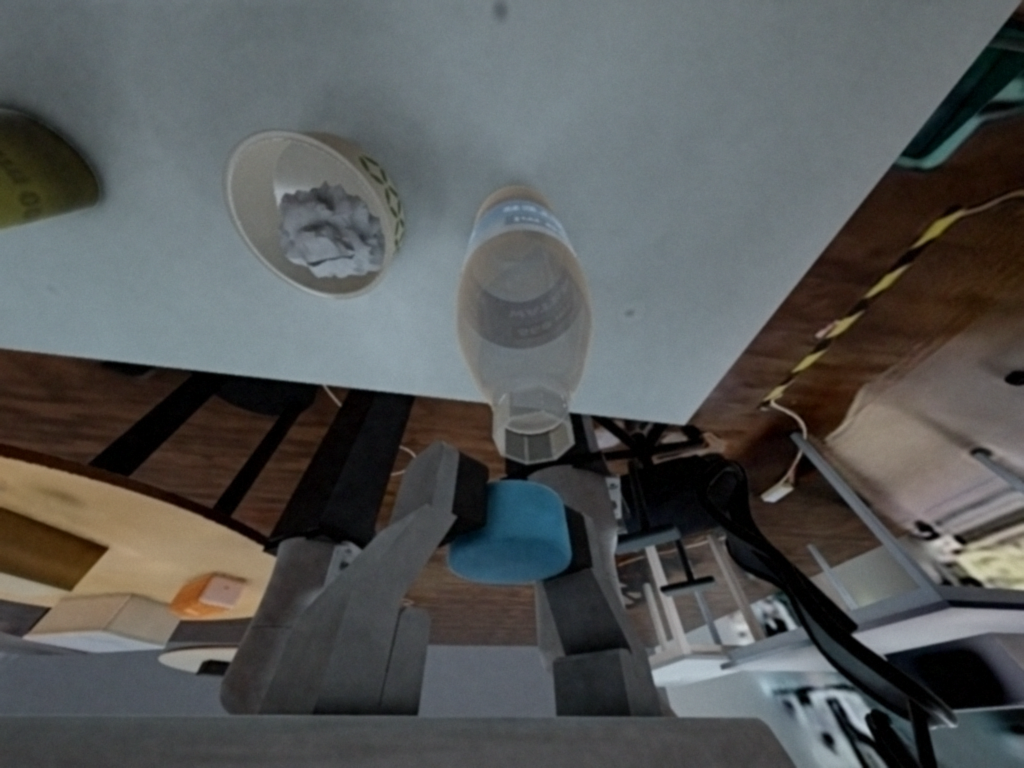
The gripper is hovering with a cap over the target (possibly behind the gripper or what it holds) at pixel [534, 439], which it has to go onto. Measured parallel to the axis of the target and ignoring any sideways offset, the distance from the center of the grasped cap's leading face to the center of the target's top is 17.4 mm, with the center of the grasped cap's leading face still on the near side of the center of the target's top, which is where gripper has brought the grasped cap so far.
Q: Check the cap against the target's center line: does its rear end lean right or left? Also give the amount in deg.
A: 1 degree right
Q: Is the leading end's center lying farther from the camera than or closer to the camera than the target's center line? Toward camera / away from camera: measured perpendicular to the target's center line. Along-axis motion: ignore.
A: Farther
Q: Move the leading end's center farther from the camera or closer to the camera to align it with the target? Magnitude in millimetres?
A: 8.0 mm closer
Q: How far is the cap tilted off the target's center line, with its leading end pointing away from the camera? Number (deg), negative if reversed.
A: -1
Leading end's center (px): (508, 507)
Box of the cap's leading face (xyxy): [453, 477, 562, 531]
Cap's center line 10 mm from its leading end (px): (509, 544)
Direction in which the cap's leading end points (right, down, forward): [-0.03, -0.67, 0.75]
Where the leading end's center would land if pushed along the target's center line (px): (507, 456)
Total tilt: 1 degree
